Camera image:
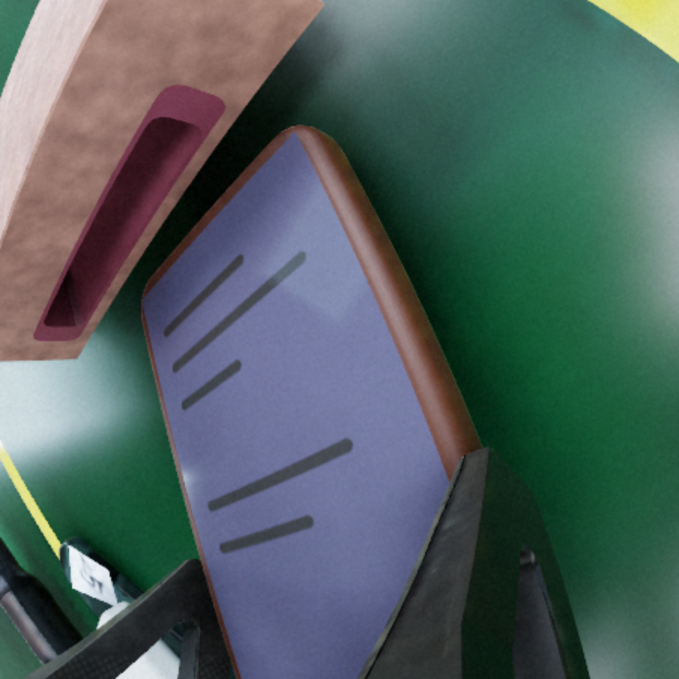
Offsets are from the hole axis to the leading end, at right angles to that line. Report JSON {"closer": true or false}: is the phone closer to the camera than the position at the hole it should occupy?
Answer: {"closer": true}
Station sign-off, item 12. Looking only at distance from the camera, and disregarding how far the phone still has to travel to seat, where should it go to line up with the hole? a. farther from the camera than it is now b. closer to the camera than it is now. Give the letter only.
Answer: a
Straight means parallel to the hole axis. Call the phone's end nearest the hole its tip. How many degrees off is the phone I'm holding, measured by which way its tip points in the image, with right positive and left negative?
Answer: 6°
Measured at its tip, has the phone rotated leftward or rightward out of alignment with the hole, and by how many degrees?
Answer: Rightward, 6°
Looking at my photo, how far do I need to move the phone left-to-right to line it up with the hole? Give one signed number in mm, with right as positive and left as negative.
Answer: -28 mm
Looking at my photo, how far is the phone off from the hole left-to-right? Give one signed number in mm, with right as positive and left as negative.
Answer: +28 mm
